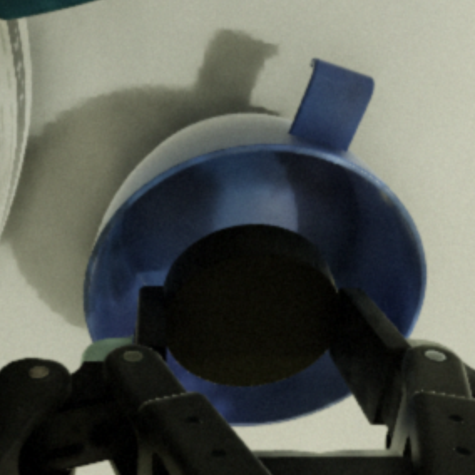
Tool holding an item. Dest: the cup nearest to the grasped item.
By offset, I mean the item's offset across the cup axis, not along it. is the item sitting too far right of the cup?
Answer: no

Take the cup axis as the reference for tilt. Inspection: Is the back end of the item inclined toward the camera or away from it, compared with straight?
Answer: The back end is inclined 6° away from the camera.

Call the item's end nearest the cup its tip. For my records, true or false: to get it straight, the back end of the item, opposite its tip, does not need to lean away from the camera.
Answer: True

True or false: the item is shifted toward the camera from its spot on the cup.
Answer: True

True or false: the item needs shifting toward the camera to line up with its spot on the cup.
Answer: False

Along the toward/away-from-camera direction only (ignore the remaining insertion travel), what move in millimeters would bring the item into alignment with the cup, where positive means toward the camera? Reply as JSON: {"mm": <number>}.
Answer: {"mm": -10.9}
